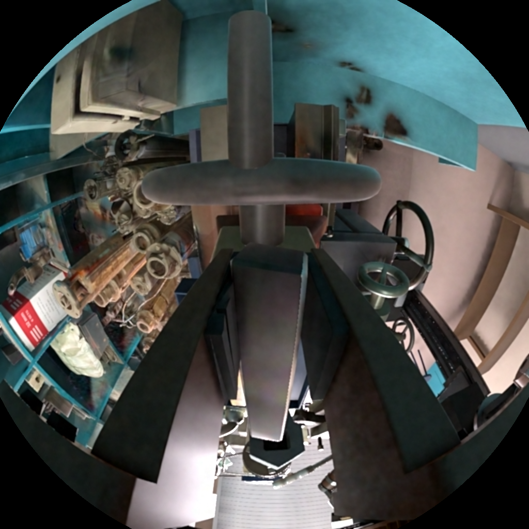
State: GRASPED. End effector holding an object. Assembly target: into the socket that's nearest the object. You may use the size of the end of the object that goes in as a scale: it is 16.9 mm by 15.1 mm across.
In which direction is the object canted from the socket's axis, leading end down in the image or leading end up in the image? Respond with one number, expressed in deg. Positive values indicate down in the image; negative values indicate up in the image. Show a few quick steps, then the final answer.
Leading end at (268, 428)
50 mm back along its center line: (270, 378)
If it were straight, that would be at (270, 393)
The difference has a component of 14.9 px up in the image
At about 2.34 px/mm, that's 14.9 / 2.34 = 6.4 mm
Its tail end leans asin(6.4 / 50) = 7° that way, so its leading end points down in the image
Answer: 7
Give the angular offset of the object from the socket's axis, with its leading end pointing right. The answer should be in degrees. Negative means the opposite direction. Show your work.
Leading end at (268, 428)
50 mm back along its center line: (270, 378)
If it were straight, that would be at (270, 393)
The difference has a component of 0.5 px right
At about 2.79 px/mm, that's 0.5 / 2.79 = 0.2 mm
Its tail end leans asin(0.2 / 50) = 0° that way
Answer: 0
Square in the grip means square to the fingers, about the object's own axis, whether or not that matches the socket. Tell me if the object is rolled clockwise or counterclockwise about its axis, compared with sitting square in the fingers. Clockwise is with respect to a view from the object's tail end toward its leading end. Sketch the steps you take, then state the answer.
Across its leading end, its midline runs from (253, 425) to (283, 430)
Square in the fingers, that would run from (252, 428) to (283, 428)
So it's rolled about 11° clockwise
Answer: clockwise
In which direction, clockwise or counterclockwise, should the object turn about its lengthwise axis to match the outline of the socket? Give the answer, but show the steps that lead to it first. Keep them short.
Across its leading end, its midline runs from (253, 425) to (283, 430)
Matched to the socket, that would run from (252, 428) to (283, 427)
So it's rolled about 14° clockwise
Answer: counterclockwise
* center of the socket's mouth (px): (276, 439)
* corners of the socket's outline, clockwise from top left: (262, 430), (288, 428), (290, 449), (263, 450)
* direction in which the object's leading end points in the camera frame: [-0.01, 0.93, 0.37]
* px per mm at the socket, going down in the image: 1.3
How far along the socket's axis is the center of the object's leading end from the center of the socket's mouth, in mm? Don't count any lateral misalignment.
Can't tell exactly from nearly end-on: about 27 to 44 mm. A side view would settle it.
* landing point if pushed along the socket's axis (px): (267, 439)
